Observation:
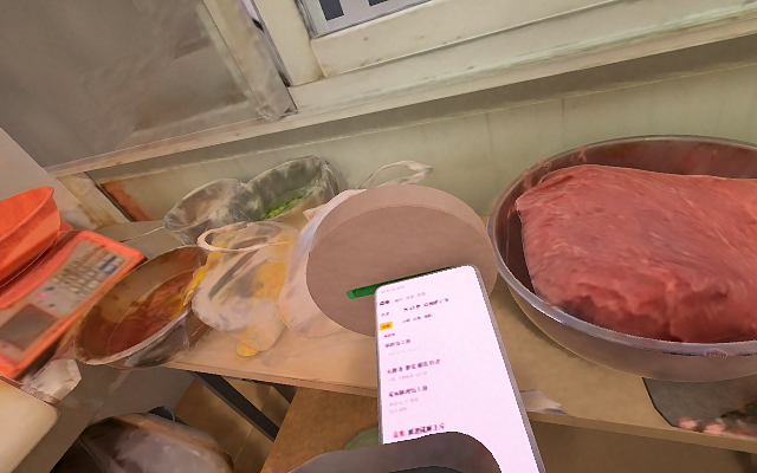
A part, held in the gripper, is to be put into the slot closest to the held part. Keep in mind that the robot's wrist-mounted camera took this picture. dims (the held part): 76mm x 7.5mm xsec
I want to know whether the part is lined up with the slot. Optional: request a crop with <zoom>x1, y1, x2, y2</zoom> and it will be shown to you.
<zoom>300, 203, 570, 473</zoom>
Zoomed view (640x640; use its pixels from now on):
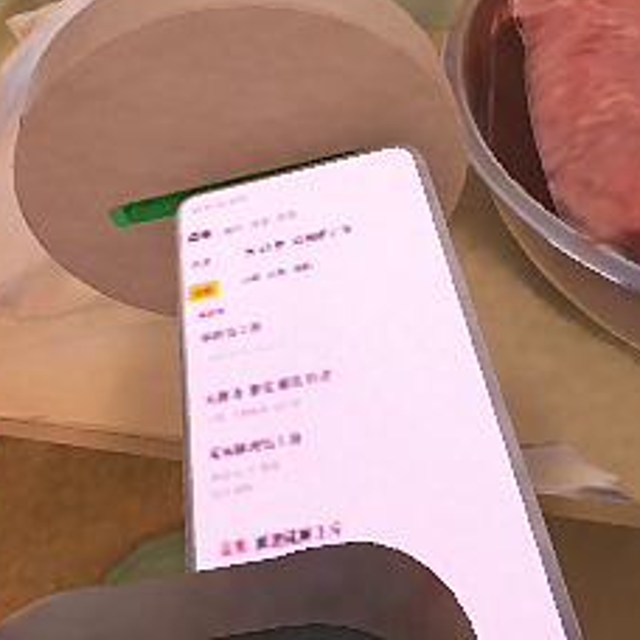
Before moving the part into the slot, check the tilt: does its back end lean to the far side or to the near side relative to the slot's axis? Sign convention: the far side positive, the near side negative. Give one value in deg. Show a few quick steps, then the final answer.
Leading end at (294, 174)
50 mm back along its center line: (318, 314)
If it were straight, that would be at (313, 311)
The difference has a component of 3.6 px to the far side
At about 2.31 px/mm, that's 3.6 / 2.31 = 1.6 mm
Its back end leans asin(1.6 / 50) = 2° that way, so its leading end points to the near side
Final answer: 2
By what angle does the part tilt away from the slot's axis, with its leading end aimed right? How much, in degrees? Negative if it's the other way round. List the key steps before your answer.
Leading end at (294, 174)
50 mm back along its center line: (318, 314)
If it were straight, that would be at (313, 311)
The difference has a component of 4.8 px right
At about 3.85 px/mm, that's 4.8 / 3.85 = 1.2 mm
Its back end leans asin(1.2 / 50) = 1° that way, so its leading end points left
Final answer: -1
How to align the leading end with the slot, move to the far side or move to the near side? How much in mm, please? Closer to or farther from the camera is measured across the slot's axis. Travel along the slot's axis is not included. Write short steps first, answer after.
Leading end at (294, 174), slot at (239, 188)
Gap along the axis ≈ 6.3 mm
Pushed straight in, it lands at (291, 159)
Its miss has a component of 23.7 px to the near side
Scale that way ≈ 2.24 px/mm
Offset = 23.7 / 2.24 = 10.6 mm
Final answer: Far side, 10.6 mm
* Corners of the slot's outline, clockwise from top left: (119, 206), (356, 149), (362, 170), (130, 224)
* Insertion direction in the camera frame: [-0.01, -0.63, 0.77]
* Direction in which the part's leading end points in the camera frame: [-0.04, -0.65, 0.76]
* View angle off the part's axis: 48°
